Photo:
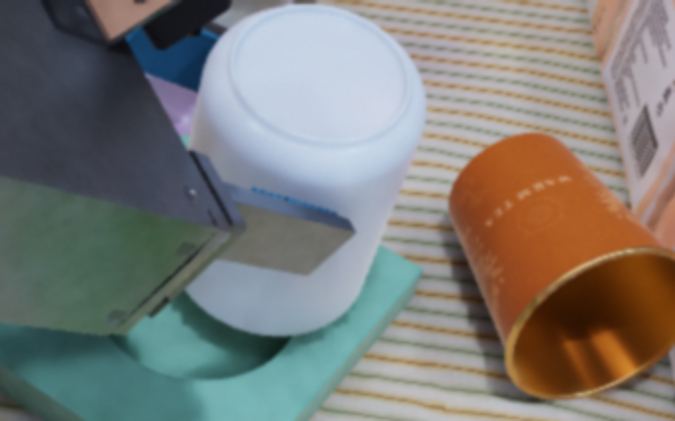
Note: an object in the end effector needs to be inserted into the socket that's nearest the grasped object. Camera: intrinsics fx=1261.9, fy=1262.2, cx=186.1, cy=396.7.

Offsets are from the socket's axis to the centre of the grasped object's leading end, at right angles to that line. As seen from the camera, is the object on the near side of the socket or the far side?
far
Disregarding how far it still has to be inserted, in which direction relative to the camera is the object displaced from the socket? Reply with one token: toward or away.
away
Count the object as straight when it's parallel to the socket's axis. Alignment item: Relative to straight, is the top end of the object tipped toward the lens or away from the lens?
The top end is tipped 6.8° toward the lens.
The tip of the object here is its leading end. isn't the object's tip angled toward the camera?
no
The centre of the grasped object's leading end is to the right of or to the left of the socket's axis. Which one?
right
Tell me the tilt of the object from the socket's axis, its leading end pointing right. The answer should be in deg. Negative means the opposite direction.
-2.3
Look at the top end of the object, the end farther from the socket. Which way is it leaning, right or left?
Right
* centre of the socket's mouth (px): (196, 297)
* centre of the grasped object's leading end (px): (268, 253)
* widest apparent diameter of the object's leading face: 198 px
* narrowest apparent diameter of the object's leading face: 159 px
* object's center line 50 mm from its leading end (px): (293, 168)
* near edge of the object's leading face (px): (254, 334)
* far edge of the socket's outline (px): (211, 225)
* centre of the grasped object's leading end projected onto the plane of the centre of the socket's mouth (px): (264, 272)
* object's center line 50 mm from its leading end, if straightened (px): (289, 154)
